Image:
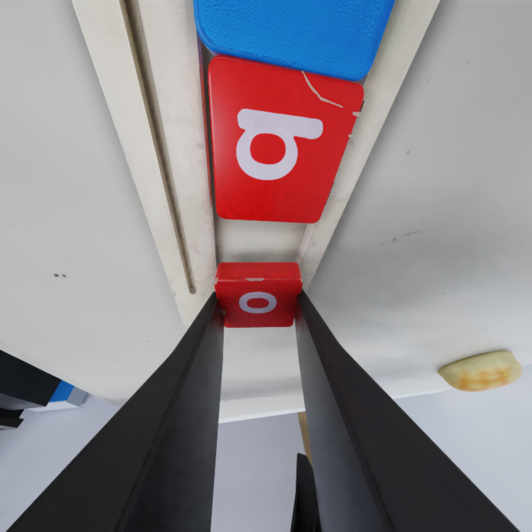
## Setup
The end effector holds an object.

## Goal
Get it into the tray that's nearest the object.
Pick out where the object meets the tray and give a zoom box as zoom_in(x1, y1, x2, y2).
zoom_in(150, 130, 360, 340)
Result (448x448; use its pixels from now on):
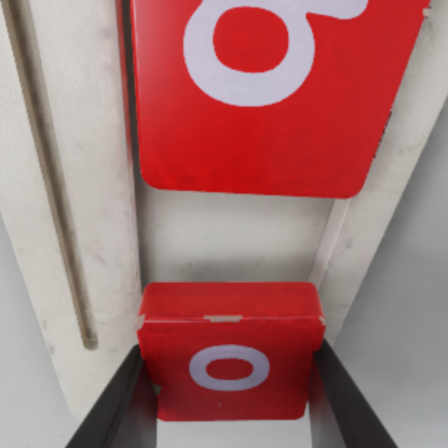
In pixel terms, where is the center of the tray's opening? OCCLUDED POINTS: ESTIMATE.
(226, 324)
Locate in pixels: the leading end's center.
(230, 339)
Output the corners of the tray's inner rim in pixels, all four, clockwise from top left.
(126, 159), (359, 175), (275, 406), (146, 412)
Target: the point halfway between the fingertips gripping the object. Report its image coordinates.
(236, 363)
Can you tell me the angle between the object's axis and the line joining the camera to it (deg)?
49
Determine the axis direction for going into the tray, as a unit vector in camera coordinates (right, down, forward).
[-0.12, -0.70, 0.71]
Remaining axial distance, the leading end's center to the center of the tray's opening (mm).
3 mm
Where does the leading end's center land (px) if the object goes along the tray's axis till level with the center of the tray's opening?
(229, 329)
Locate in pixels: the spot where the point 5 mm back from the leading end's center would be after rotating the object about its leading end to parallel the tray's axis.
(233, 359)
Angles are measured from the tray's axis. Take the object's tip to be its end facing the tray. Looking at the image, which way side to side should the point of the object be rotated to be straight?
Left
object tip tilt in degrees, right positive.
5
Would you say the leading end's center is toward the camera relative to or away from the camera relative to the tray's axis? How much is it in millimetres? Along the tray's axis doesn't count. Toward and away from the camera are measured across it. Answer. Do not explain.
2 mm away
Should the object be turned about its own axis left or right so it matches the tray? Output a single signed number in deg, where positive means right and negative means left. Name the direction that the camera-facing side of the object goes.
6
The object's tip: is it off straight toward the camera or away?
Away, by 3°.
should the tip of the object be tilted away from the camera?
no
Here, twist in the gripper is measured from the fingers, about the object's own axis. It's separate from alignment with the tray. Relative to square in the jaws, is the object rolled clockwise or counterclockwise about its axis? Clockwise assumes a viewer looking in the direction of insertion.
clockwise
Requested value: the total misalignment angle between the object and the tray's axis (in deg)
6
